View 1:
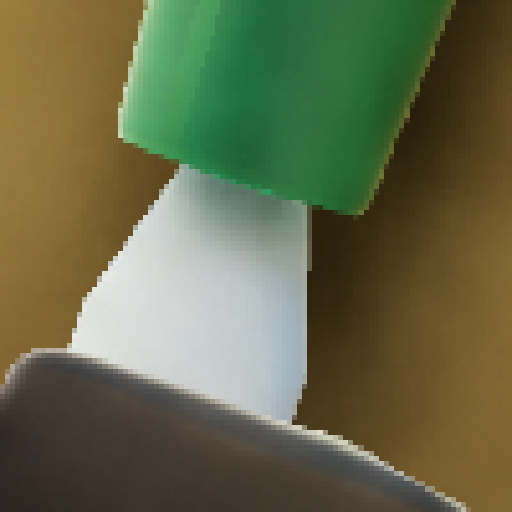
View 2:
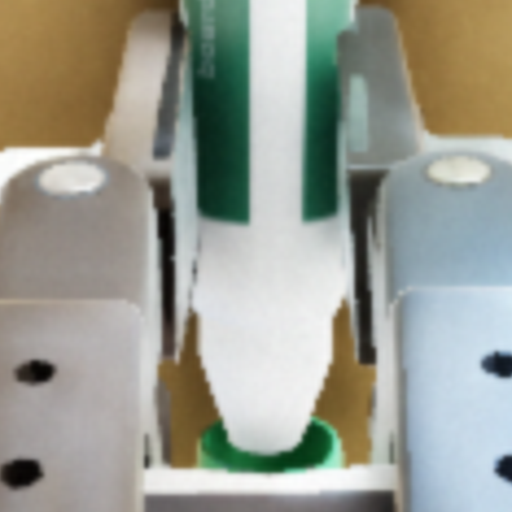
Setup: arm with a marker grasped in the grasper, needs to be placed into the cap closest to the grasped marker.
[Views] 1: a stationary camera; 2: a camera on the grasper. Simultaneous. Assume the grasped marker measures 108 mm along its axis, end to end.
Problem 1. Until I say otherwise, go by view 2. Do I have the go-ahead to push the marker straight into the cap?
Yes. It's lined up and straight, so push it straight in.
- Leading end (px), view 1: [245, 183]
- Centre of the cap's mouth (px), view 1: [239, 175]
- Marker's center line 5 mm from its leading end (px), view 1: [220, 260]
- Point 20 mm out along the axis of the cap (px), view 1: [136, 482]
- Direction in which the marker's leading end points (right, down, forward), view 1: [0.30, -0.94, -0.16]
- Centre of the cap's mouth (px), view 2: [269, 440]
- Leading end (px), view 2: [265, 437]
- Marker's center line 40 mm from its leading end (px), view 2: [267, 93]
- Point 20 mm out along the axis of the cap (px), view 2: [271, 276]
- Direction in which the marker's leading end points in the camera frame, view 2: [0.00, 0.95, 0.31]
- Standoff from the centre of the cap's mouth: 0.3 mm
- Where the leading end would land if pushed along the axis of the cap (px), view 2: [265, 439]
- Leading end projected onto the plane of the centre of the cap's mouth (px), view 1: [247, 178]
